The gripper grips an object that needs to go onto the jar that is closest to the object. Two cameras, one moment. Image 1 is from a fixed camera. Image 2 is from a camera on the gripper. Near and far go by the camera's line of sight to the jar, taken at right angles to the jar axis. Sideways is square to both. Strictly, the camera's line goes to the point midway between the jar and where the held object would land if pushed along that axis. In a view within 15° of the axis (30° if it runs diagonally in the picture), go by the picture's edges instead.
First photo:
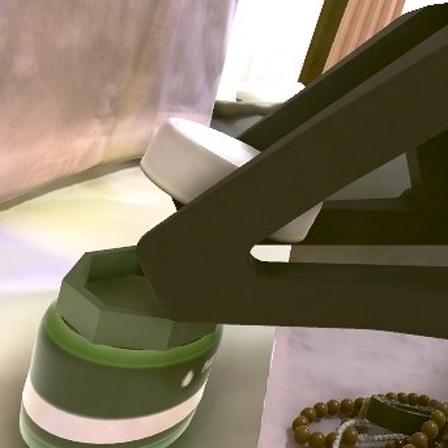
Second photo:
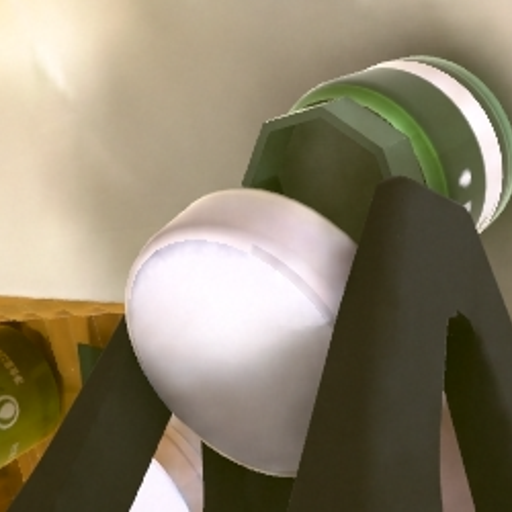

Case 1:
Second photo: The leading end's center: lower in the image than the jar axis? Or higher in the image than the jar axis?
Lower

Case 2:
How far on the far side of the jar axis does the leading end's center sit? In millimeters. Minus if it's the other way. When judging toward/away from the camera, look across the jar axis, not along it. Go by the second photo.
-2

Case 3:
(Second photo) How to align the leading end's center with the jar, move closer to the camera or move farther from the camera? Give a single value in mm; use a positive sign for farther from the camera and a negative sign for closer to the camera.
2

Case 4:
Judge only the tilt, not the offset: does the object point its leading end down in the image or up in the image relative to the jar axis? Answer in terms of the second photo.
Up
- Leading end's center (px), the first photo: (229, 200)
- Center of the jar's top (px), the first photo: (155, 277)
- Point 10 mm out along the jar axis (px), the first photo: (168, 229)
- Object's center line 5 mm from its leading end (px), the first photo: (241, 178)
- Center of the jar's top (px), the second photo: (320, 204)
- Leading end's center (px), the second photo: (280, 311)
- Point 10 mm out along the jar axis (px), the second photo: (272, 228)
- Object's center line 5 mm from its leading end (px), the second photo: (257, 334)
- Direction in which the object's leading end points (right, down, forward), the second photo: [0.51, -0.34, 0.79]
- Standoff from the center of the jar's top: 17 mm
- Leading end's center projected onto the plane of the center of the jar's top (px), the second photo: (361, 262)
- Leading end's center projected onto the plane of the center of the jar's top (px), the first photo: (205, 277)

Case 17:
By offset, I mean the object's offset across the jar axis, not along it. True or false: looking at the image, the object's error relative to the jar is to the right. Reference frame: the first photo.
True

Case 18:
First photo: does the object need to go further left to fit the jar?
yes
